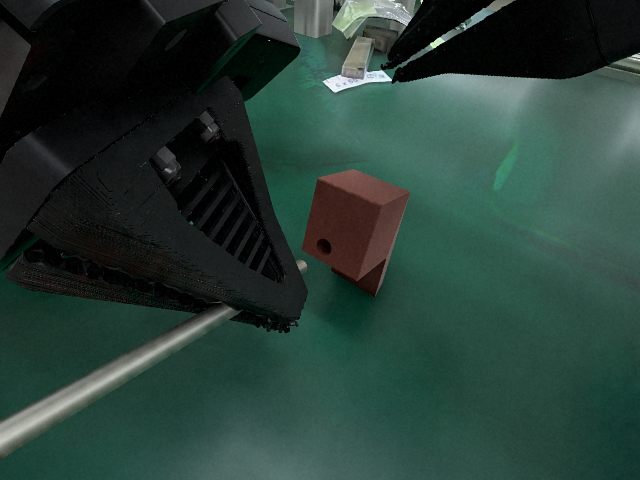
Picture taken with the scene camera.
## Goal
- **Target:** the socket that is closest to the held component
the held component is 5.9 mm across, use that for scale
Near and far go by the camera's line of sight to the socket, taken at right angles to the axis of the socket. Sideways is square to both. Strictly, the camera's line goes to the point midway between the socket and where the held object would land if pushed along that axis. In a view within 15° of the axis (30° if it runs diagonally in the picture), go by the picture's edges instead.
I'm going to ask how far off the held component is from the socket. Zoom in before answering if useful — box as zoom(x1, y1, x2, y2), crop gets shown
zoom(290, 200, 410, 320)
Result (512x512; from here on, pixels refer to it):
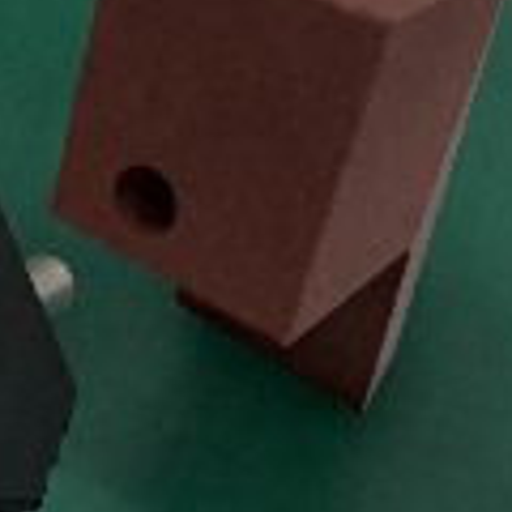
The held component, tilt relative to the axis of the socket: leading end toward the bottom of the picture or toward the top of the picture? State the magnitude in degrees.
Unclear from this view: somewhere between 12° up and 20° down. A closer look or another angle would help.
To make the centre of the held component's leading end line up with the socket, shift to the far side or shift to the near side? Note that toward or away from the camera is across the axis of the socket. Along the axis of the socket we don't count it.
Far side
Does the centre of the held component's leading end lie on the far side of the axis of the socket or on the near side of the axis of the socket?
Near side
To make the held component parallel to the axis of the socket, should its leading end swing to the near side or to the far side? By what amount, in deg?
Can't tell exactly from this view: probably between 29° to the near side and 3° to the far side. I'd look again from closer, or from another side.
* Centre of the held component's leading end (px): (50, 282)
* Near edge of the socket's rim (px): (171, 186)
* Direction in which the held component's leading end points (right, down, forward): [0.49, -0.24, 0.84]
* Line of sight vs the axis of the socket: 38°
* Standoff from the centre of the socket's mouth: 28.9 mm
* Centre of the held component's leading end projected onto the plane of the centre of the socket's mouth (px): (203, 195)
